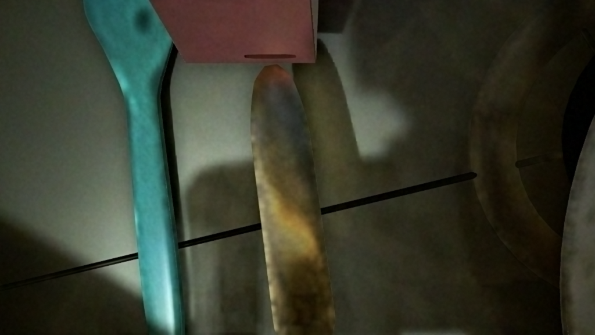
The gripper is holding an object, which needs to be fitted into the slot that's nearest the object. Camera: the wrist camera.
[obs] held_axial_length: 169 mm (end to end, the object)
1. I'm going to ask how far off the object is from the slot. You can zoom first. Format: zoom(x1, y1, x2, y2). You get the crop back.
zoom(140, 30, 380, 270)
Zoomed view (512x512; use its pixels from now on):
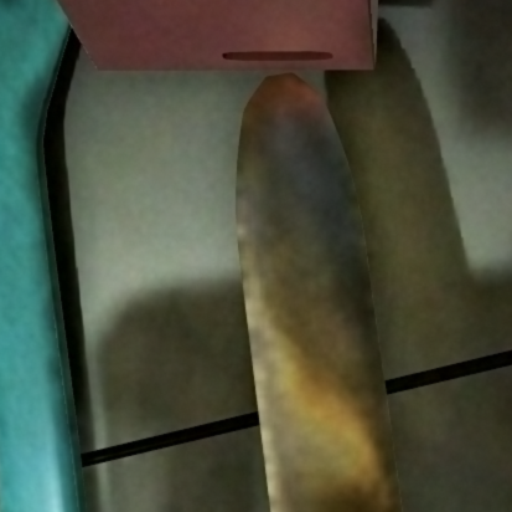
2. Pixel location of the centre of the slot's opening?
[277, 56]
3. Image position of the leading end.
[279, 74]
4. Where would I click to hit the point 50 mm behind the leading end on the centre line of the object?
[320, 423]
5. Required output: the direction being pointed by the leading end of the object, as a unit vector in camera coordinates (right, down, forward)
[-0.12, -0.99, 0.12]
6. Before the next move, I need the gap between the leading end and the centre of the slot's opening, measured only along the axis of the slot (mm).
1.1 mm
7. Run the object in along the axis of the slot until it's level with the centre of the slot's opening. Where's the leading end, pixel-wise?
[280, 67]
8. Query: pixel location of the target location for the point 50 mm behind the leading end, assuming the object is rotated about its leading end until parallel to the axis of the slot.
[254, 418]
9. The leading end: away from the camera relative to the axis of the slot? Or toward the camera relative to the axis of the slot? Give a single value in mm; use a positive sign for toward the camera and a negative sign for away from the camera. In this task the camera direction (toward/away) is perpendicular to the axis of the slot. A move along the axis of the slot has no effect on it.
-3.1
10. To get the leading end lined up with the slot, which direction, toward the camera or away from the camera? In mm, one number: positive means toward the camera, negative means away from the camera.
3.1
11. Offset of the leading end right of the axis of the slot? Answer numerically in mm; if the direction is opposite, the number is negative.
0.6
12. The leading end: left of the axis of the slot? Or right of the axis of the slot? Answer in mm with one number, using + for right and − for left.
0.6
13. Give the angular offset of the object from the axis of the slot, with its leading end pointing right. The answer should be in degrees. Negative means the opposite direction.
-11
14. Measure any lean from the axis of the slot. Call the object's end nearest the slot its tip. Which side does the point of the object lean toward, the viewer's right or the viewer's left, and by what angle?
The viewer's left, 11°
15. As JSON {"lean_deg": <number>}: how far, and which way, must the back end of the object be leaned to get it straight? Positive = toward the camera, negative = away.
{"lean_deg": 11}
